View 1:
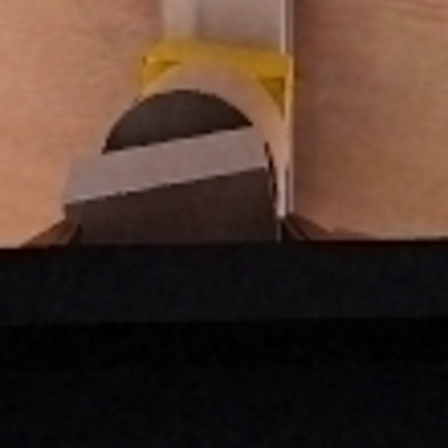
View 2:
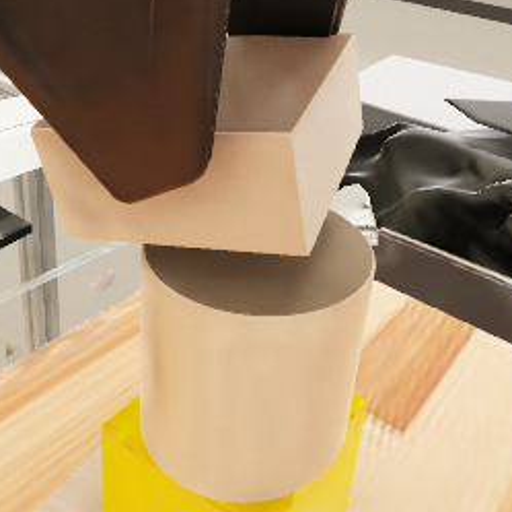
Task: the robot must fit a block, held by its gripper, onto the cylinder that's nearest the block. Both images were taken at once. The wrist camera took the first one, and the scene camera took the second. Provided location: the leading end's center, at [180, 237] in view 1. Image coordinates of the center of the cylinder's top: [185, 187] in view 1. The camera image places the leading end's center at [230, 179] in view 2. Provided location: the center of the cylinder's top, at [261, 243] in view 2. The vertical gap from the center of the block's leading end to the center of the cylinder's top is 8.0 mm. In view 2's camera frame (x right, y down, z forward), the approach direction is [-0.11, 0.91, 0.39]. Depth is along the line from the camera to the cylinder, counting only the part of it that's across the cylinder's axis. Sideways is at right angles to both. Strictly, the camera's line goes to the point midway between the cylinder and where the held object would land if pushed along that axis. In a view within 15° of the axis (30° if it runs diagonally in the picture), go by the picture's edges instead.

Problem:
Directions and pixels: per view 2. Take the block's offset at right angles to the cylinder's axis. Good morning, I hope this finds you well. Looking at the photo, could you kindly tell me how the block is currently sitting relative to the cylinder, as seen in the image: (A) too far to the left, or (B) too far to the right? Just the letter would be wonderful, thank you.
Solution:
A
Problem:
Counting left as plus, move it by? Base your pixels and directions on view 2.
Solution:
-5 mm
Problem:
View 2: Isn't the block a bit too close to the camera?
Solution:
No
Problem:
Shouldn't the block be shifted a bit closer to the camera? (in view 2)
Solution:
Yes
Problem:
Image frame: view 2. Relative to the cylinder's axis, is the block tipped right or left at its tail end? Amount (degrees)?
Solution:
13 degrees left
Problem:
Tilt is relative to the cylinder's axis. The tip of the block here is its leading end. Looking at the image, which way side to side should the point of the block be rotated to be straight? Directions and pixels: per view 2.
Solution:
Left
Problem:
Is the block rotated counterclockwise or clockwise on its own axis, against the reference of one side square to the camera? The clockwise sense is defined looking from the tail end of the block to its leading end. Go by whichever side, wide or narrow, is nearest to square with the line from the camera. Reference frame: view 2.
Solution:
Clockwise
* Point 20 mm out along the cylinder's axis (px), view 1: [164, 227]
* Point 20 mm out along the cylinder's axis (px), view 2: [274, 98]
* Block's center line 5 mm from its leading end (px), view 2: [223, 144]
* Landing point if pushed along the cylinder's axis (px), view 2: [226, 233]
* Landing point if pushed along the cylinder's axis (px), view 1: [188, 221]
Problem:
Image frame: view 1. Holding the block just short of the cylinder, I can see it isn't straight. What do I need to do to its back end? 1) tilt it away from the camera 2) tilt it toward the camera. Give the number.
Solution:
2
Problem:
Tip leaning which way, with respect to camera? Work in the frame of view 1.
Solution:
Toward the camera.
